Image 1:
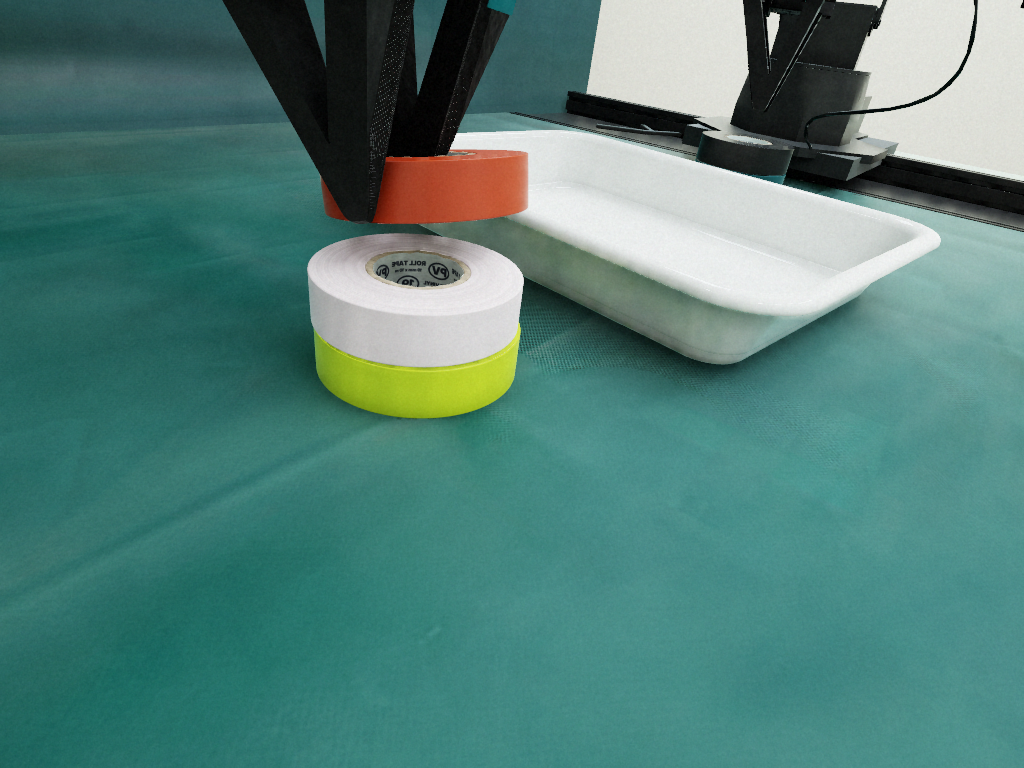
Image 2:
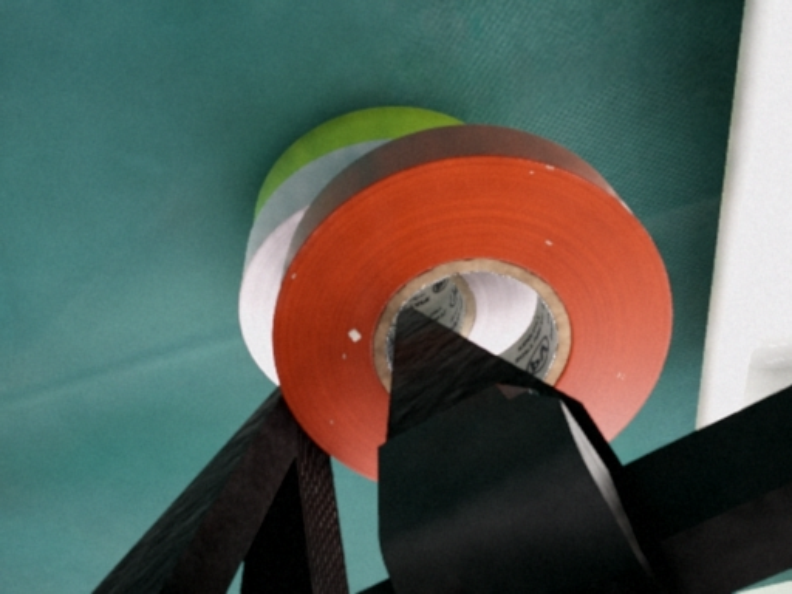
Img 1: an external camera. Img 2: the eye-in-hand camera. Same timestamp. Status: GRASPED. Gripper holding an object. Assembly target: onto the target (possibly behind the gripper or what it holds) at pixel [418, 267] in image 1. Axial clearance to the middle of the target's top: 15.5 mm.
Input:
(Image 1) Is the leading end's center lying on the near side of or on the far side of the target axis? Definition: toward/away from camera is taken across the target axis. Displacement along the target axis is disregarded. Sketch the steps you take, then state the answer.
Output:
Image 1: leading end at [428, 208], target at [418, 267]
Image 2: leading end at [460, 299], target at [398, 318]
Let g be the gap along the axis, d the offset away from image 1's camera, and s the offset to the right in image 1
s ≈ 2.8 mm
In image 1 it looks 22.2 mm out along the axis: 0.93 g + 0.36 d = 22.2
In image 2 it looks -2.5 mm out along the axis: 0.66 g - 0.64 d + 0.39 s = -2.5
Solving: g = 15.5 mm, d = 21.6 mm
=> far side

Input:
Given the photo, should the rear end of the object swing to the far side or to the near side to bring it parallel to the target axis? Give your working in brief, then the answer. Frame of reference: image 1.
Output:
Leading end at [428, 208]
10 mm back along its center line: [426, 180]
If it were straight, that would be at [429, 181]
The difference has a component of 1.0 px to the far side
At about 0.67 px/mm, that's 1.0 / 0.67 = 1.5 mm
Its rear end leans asin(1.5 / 10) = 9° that way, so its leading end points to the near side
=> near side

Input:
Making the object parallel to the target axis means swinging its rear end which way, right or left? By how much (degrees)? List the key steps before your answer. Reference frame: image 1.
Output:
Leading end at [428, 208]
10 mm back along its center line: [426, 180]
If it were straight, that would be at [429, 181]
The difference has a component of 3.0 px left
At about 2.75 px/mm, that's 3.0 / 2.75 = 1.1 mm
Its rear end leans asin(1.1 / 10) = 6° that way, so its leading end points right
=> right, 6°

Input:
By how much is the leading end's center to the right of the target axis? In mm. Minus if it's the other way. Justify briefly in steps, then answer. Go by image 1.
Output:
Leading end at [428, 208], target at [418, 267]
Gap along the axis ≈ 15.5 mm
Pushed straight on, it lands at [427, 248]
Its miss has a component of 7.5 px right
Scale that way ≈ 2.71 px/mm
Offset = 7.5 / 2.71 = 2.8 mm
=> 2.8

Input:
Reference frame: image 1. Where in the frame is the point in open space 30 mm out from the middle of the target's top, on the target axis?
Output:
[421, 182]

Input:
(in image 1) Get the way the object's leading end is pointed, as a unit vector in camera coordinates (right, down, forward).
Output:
[0.01, 0.91, 0.40]

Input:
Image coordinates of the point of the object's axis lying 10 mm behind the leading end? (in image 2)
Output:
[466, 324]

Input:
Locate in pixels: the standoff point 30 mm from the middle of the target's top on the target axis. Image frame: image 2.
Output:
[408, 411]

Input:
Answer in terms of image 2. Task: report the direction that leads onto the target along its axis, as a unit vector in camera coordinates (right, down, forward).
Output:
[-0.07, -0.63, 0.77]

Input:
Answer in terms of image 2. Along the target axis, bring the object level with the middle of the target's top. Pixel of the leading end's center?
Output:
[451, 256]

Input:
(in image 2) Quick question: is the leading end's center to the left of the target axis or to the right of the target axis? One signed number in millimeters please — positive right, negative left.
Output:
14.4

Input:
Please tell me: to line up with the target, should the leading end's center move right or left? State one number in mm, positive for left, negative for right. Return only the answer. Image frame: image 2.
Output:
14.4
